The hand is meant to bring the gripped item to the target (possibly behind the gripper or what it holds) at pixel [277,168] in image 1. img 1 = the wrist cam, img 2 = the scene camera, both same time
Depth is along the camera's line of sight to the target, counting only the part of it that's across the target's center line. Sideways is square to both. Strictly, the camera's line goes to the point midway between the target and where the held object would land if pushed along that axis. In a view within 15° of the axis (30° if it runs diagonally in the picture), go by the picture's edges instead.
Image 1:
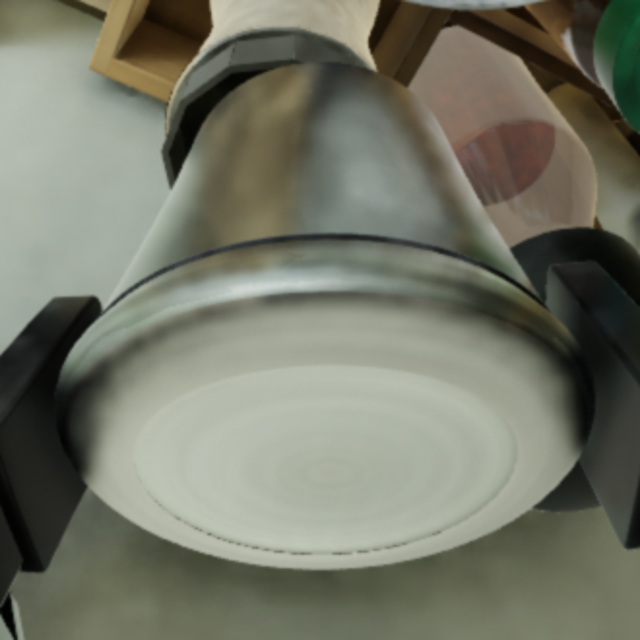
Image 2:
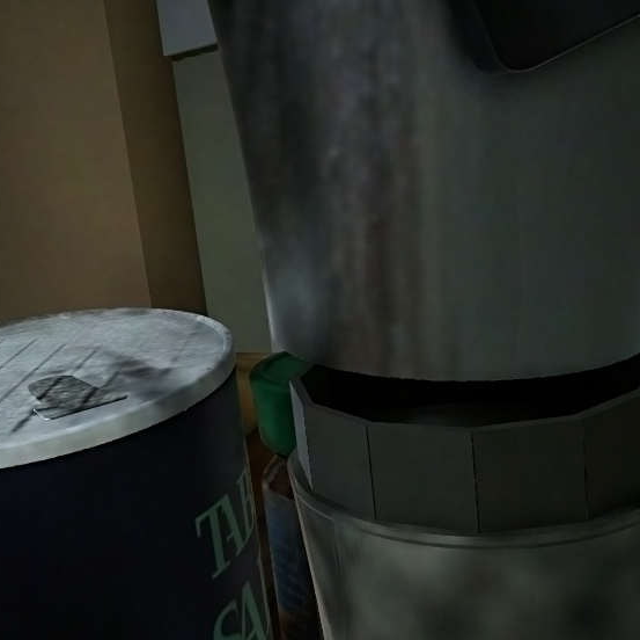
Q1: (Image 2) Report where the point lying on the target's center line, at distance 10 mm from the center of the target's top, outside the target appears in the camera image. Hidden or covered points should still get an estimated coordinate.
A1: (454, 296)

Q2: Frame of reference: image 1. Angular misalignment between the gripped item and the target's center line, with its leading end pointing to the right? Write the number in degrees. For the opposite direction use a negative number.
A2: 0

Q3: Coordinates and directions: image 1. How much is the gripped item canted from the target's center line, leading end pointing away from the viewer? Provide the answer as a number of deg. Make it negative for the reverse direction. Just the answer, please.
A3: -4

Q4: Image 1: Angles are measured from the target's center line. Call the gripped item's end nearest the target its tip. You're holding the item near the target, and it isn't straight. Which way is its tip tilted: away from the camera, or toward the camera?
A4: toward

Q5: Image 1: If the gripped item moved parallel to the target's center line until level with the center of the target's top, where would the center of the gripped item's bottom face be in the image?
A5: (320, 169)

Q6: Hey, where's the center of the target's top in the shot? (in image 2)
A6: (459, 369)

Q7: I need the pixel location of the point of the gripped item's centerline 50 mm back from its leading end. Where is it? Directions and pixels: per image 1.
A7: (324, 405)

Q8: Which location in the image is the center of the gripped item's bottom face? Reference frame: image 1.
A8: (320, 179)

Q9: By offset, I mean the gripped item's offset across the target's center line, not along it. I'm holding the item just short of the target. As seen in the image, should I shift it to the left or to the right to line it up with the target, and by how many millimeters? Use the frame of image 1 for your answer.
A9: To the left, 8.1 mm

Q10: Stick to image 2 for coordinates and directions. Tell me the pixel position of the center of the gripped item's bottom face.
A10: (447, 328)

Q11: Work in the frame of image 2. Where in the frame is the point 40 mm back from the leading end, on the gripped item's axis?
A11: (447, 29)

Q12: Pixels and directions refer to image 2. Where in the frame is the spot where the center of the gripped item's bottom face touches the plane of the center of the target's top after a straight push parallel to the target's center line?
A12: (449, 352)

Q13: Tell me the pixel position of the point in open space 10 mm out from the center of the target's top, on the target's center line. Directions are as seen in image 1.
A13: (274, 197)

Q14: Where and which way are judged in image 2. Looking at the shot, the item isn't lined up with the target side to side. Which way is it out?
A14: Left

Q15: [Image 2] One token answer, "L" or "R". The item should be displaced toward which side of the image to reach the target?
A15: R
